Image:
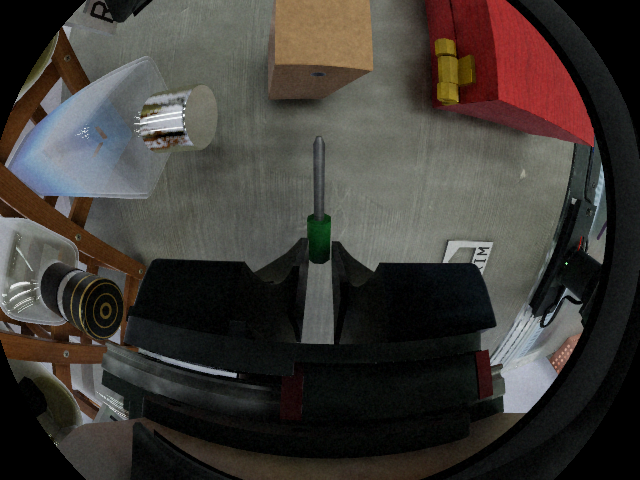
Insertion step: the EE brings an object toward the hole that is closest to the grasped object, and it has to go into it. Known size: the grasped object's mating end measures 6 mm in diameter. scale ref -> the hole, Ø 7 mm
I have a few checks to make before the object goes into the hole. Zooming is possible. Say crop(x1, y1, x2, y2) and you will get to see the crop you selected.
crop(240, 50, 420, 230)
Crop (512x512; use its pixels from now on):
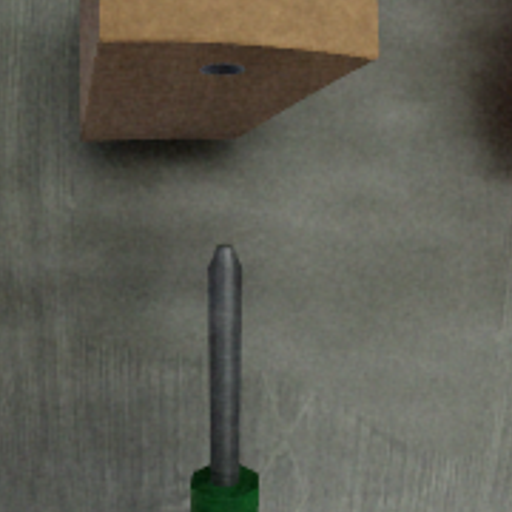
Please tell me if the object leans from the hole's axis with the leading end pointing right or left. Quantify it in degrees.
1° right
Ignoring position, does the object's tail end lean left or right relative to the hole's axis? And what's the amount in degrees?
1° left
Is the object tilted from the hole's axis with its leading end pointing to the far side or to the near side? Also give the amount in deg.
12° to the near side
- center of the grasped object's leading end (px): (225,245)
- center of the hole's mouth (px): (222,69)
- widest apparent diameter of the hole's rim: 41 px
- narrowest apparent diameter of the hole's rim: 10 px
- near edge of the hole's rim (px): (222,64)
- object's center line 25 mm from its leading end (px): (224,375)
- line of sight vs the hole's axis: 74°
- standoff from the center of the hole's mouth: 32.2 mm
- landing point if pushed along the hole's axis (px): (222,70)
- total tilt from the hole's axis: 12°
